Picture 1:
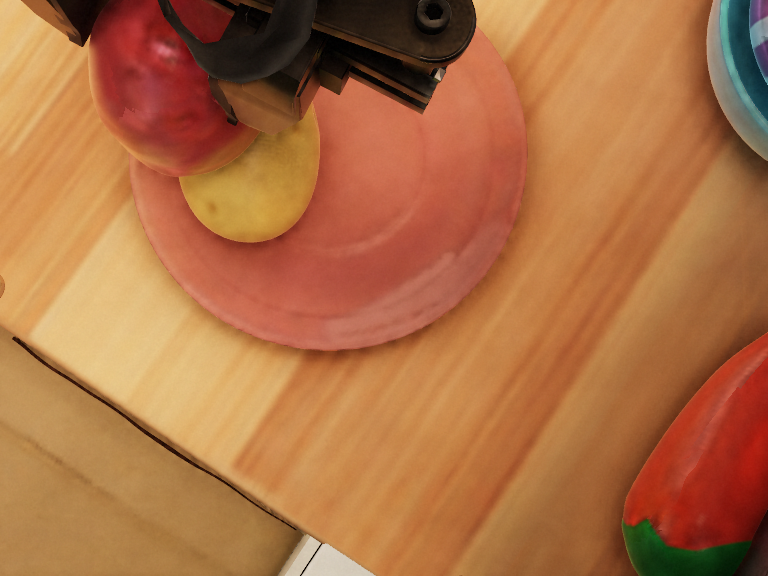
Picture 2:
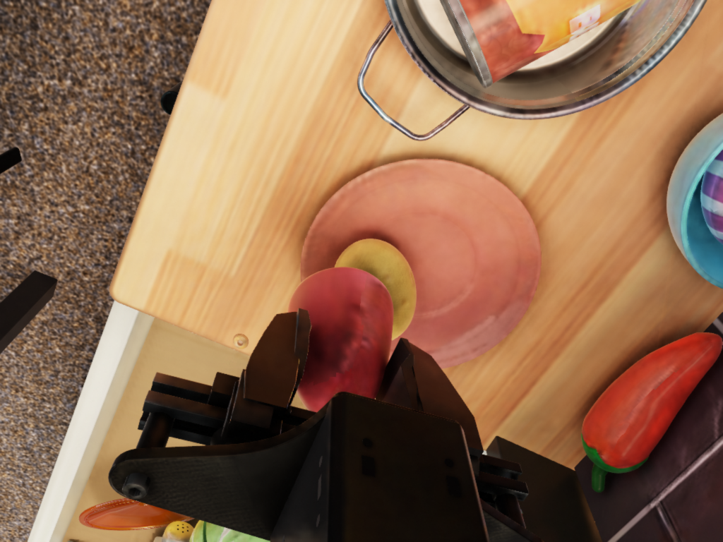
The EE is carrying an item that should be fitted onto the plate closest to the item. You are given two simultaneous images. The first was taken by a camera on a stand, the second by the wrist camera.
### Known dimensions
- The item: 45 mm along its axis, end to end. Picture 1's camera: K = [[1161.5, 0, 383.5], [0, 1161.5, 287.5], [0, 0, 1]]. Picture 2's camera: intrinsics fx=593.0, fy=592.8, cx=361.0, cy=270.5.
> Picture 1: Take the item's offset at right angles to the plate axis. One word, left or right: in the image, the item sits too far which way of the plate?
left
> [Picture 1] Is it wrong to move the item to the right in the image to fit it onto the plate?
No
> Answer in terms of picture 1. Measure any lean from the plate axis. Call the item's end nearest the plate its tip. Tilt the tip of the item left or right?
Left
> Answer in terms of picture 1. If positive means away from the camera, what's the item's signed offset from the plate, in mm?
+12.0 mm
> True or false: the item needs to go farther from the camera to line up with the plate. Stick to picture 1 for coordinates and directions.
False
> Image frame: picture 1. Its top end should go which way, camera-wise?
Away from the camera.
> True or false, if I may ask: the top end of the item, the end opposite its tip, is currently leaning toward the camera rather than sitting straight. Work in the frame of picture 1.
True
